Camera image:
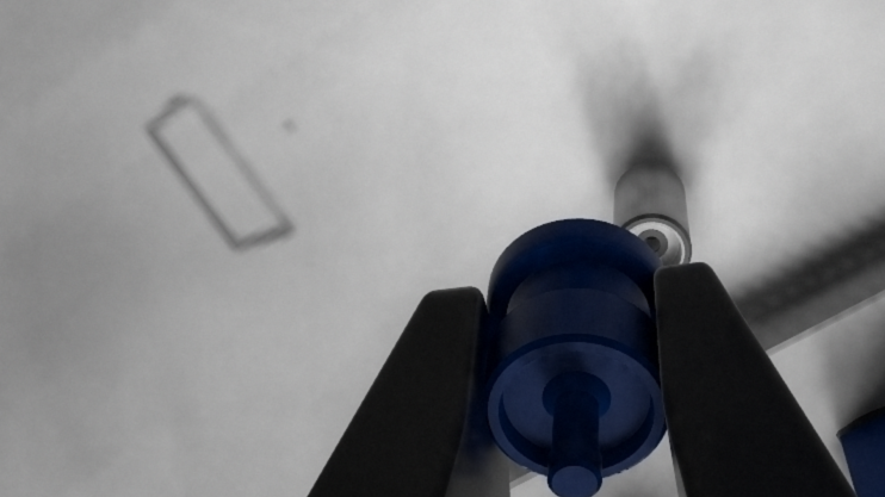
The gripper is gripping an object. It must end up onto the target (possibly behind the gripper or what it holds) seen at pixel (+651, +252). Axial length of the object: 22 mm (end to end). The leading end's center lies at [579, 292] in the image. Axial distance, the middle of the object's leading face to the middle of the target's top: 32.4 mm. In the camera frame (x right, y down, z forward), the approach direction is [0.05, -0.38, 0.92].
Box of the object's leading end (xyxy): [488, 214, 670, 365]
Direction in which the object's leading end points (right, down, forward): [0.03, -0.54, 0.84]
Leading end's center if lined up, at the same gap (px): [658, 404]
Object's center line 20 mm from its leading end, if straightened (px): [568, 417]
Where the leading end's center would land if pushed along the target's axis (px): [590, 161]

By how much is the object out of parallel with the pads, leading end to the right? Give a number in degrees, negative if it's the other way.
0

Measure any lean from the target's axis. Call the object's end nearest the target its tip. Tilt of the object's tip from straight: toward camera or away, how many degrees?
Toward, 10°

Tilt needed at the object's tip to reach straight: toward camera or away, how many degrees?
Away, 10°

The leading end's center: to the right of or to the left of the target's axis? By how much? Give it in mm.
Left, 7 mm

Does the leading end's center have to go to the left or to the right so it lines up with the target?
Right

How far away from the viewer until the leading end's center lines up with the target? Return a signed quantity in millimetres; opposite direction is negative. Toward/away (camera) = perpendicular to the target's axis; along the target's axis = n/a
10

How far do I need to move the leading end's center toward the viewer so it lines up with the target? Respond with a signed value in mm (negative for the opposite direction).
-10

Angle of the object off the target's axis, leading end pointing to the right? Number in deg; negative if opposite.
-1

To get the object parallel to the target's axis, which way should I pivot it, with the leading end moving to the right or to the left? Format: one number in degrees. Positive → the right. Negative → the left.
1
